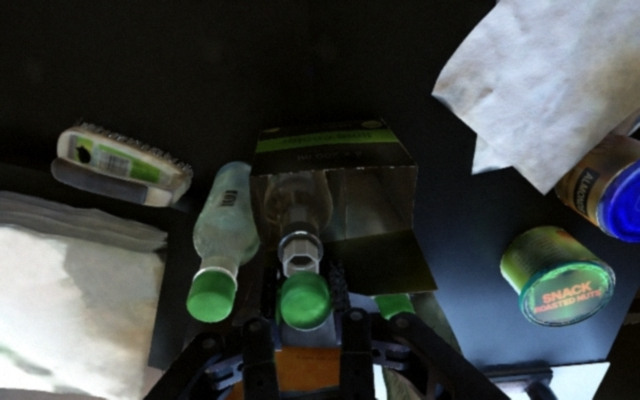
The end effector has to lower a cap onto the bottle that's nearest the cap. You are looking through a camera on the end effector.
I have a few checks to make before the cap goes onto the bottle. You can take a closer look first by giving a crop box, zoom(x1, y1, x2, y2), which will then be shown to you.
zoom(240, 250, 360, 370)
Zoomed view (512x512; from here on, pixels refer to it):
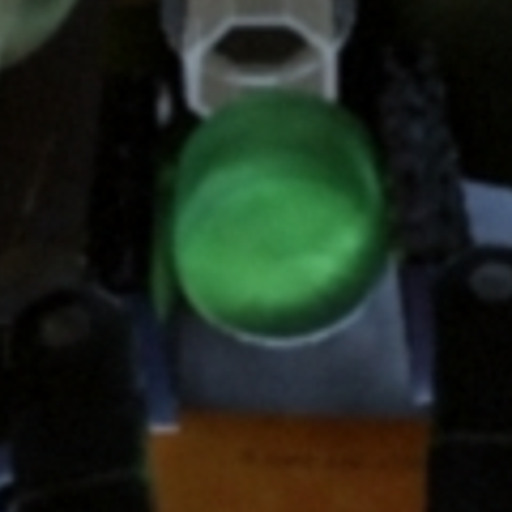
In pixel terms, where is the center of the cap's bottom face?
(279, 178)
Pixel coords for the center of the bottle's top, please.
(261, 78)
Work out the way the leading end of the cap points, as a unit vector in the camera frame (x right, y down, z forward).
[-0.07, -0.32, 0.94]
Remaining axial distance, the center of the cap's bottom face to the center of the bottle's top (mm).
8.6 mm
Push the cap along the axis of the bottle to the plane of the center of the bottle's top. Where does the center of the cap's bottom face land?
(276, 133)
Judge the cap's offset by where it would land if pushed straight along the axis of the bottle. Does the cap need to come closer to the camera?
Yes.
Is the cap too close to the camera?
No.
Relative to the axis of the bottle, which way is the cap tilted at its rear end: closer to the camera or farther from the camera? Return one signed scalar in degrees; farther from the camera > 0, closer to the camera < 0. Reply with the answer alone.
-9
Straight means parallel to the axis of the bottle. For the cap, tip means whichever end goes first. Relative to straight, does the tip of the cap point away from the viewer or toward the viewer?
away
